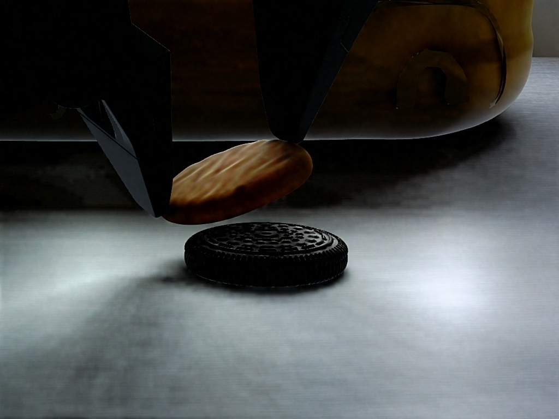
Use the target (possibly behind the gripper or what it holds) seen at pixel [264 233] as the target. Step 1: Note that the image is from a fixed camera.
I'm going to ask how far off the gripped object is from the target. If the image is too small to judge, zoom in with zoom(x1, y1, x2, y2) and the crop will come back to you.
zoom(60, 10, 350, 300)
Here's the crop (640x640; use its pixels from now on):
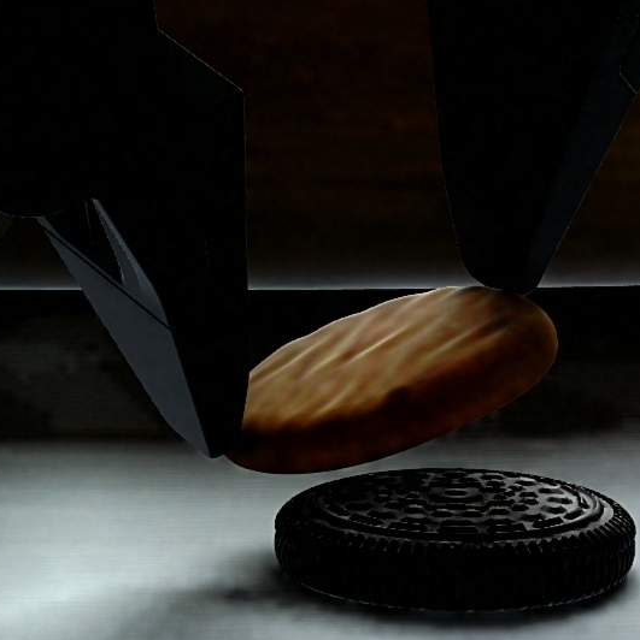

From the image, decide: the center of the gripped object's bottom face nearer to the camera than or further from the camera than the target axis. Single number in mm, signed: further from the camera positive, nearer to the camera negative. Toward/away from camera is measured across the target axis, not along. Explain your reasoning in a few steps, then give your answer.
Leading end at (396, 402), target at (451, 494)
Gap along the axis ≈ 9.1 mm
Pushed straight on, it lands at (395, 473)
Its miss has a component of 19.4 px further from the camera
Scale that way ≈ 1.85 px/mm
Offset = 19.4 / 1.85 = 10.5 mm
So: 10.5

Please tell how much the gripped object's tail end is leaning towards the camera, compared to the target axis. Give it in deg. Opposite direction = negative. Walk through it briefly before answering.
If it were straight, the gripped object would be seen about 78° from end-on
It's seen about 72° from end-on
Its tail end leans 78 - 72 = 6° nearer to the camera, so its leading end points further from the camera
So: 6

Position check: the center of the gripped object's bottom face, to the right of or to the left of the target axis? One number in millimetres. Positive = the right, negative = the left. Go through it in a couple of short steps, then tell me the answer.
Leading end at (396, 402), target at (451, 494)
Gap along the axis ≈ 9.1 mm
Pushed straight on, it lands at (395, 473)
Its miss has a component of 56.1 px to the left
Scale that way ≈ 8.14 px/mm
Offset = 56.1 / 8.14 = 6.9 mm
So: -6.9

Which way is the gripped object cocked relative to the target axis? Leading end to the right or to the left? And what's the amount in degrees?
19 degrees right

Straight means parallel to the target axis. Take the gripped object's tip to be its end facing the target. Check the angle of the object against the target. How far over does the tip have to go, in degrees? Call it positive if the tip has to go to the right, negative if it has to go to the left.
-19°

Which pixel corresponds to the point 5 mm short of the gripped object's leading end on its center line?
(383, 365)

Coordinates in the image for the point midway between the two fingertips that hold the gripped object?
(347, 369)

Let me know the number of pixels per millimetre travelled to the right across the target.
8.2

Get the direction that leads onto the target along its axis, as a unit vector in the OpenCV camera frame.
[-0.02, 0.98, 0.22]
